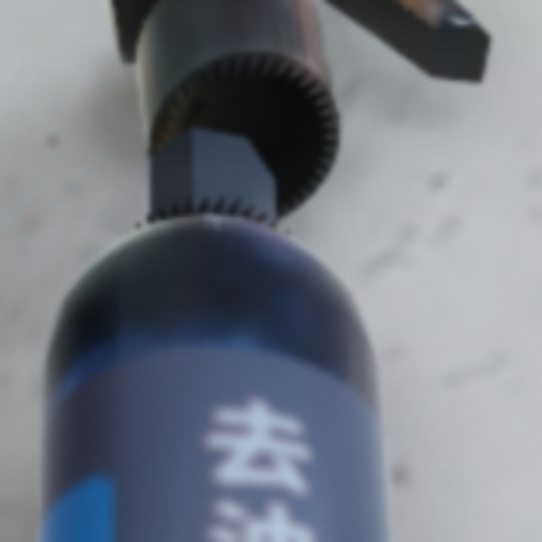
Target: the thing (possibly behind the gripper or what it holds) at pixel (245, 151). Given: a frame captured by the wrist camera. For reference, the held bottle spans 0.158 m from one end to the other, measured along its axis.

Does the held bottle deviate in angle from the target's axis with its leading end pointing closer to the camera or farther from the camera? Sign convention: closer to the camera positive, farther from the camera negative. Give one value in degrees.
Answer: -3
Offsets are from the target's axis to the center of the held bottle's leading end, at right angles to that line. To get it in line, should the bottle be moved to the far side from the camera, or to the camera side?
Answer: To the camera side, 2 mm.
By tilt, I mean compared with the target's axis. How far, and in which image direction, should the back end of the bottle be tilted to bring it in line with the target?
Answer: 6° to the right
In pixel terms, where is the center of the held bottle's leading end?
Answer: (208, 190)
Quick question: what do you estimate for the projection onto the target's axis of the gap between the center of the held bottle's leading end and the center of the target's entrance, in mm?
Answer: 3
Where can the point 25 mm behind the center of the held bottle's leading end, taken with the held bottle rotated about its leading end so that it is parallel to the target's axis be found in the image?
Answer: (229, 333)
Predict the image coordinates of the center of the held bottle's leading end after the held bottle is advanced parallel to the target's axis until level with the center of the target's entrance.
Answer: (205, 172)
